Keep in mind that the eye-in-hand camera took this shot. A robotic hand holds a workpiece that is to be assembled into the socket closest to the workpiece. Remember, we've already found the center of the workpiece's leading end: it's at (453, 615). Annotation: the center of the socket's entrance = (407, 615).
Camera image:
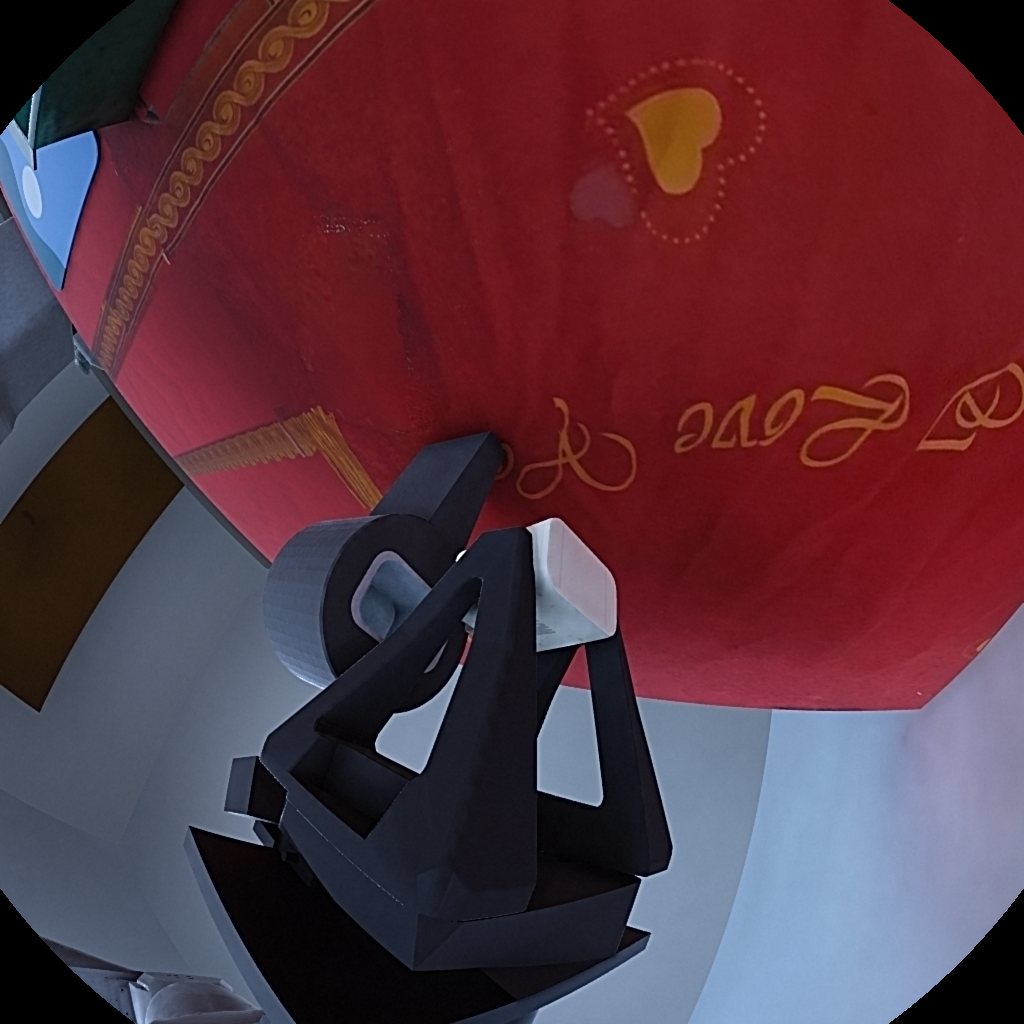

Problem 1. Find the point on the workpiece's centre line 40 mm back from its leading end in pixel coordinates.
(566, 585)
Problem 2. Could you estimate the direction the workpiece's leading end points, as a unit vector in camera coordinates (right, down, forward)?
[-0.79, 0.32, 0.52]
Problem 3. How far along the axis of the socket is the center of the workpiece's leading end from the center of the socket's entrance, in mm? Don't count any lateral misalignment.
10.8 mm
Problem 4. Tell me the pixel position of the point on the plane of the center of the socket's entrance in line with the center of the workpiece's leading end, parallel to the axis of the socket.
(428, 612)
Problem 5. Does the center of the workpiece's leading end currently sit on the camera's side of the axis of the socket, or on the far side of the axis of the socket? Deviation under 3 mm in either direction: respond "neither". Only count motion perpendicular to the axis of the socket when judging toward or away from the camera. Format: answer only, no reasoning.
far side
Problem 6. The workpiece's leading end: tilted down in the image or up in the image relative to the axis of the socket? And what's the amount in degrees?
down, 14.5°
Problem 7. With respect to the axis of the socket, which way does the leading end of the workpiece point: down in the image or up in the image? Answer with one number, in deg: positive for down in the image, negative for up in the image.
14.5
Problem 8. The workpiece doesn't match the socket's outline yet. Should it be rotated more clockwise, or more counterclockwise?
It should be rotated more clockwise.
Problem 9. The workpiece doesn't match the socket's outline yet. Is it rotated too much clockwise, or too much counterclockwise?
It's rotated too much counterclockwise.
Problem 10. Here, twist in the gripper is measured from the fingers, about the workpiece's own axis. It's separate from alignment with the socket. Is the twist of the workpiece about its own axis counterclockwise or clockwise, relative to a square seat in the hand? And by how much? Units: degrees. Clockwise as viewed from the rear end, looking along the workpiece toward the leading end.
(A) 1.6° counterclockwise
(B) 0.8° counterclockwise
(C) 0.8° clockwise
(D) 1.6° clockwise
D
